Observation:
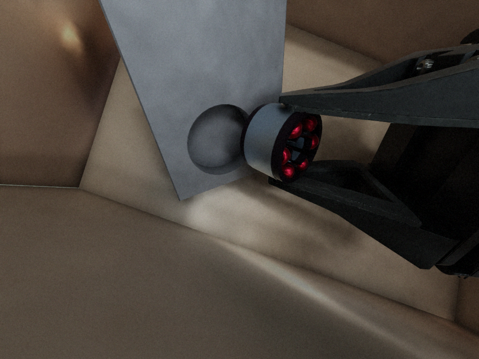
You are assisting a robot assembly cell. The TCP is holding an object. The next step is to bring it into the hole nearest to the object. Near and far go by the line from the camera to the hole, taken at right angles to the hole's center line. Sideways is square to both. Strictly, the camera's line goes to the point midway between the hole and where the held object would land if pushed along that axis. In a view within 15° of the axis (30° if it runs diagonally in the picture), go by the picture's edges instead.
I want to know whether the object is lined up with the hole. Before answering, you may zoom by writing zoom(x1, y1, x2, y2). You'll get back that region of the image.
zoom(140, 40, 350, 250)
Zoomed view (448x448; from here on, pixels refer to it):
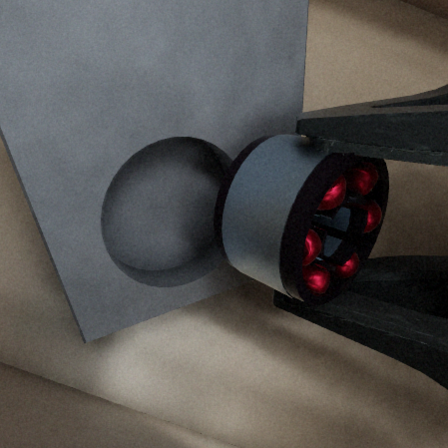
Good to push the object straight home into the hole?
No. Swing the object's tail end 11° toward the bottom of the picture and 10° nearer to the camera, pivoting on its leading end. Move the object 15.2 mm toward the bottom of the picture and 14.4 mm nearer to the camera. Then push it straight in.
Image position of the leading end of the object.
(263, 206)
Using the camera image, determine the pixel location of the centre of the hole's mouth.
(179, 219)
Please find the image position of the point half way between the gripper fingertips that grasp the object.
(290, 217)
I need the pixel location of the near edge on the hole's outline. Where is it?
(113, 177)
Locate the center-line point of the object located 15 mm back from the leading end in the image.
(311, 222)
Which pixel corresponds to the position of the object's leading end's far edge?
(291, 233)
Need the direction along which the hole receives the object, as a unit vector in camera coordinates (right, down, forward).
[-0.45, -0.51, 0.73]
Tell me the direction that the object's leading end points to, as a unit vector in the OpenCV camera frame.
[-0.66, -0.40, 0.64]
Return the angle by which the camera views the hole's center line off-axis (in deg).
31
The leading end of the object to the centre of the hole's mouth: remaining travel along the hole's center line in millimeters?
7.2 mm
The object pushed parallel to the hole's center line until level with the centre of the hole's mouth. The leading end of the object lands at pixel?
(249, 198)
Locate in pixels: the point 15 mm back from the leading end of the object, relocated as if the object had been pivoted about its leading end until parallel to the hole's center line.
(299, 228)
